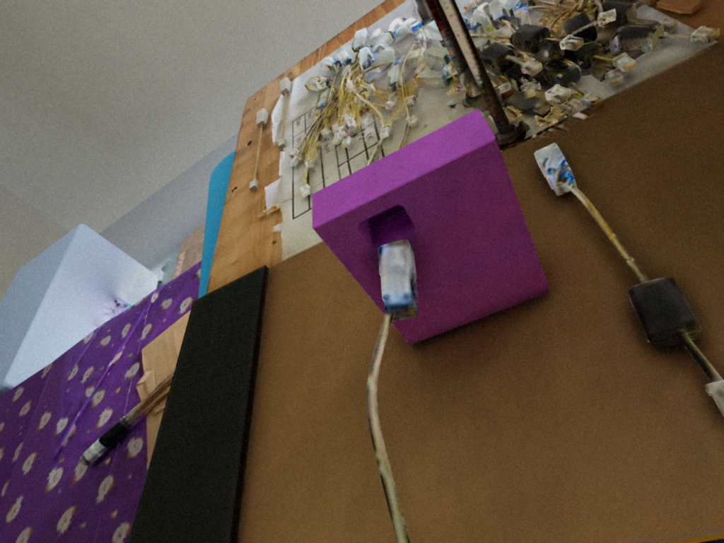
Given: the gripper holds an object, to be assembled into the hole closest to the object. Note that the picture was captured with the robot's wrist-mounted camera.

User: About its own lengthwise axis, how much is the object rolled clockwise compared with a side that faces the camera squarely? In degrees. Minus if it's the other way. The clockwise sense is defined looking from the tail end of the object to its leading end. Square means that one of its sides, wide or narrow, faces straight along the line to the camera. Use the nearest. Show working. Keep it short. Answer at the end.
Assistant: Across its leading end, its midline runs from (380, 253) to (410, 244)
Square to the camera, that would run from (380, 251) to (411, 246)
So it's rolled about 12° counterclockwise
Answer: -12
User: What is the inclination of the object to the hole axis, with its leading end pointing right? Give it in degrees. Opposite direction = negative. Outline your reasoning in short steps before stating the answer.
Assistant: Leading end at (395, 249)
50 mm back along its center line: (411, 370)
If it were straight, that would be at (419, 364)
The difference has a component of 8.8 px left
At about 3.42 px/mm, that's 8.8 / 3.42 = 2.6 mm
Its tail end leans asin(2.6 / 50) = 3° that way, so its leading end points right
Answer: 3
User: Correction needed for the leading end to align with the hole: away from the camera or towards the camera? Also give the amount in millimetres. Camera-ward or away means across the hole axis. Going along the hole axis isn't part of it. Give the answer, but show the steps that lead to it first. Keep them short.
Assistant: Leading end at (395, 249), hole at (387, 228)
Gap along the axis ≈ 1.3 mm
Pushed straight in, it lands at (395, 246)
Its miss has a component of 19.7 px away from the camera
Scale that way ≈ 2.06 px/mm
Offset = 19.7 / 2.06 = 9.6 mm
Answer: 9.6 mm towards
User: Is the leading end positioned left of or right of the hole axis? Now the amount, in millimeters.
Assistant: 1.5 mm right
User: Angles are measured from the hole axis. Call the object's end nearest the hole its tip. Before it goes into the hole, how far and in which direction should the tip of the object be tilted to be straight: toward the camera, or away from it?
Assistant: 3° away from the camera
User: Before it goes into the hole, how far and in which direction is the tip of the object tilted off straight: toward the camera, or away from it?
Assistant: 3° toward the camera
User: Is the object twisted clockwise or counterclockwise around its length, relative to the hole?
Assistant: Clockwise
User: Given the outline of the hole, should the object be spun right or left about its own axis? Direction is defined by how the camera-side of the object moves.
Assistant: Left
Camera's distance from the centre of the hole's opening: 16.2 cm
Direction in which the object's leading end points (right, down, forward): [-0.04, -0.75, 0.66]
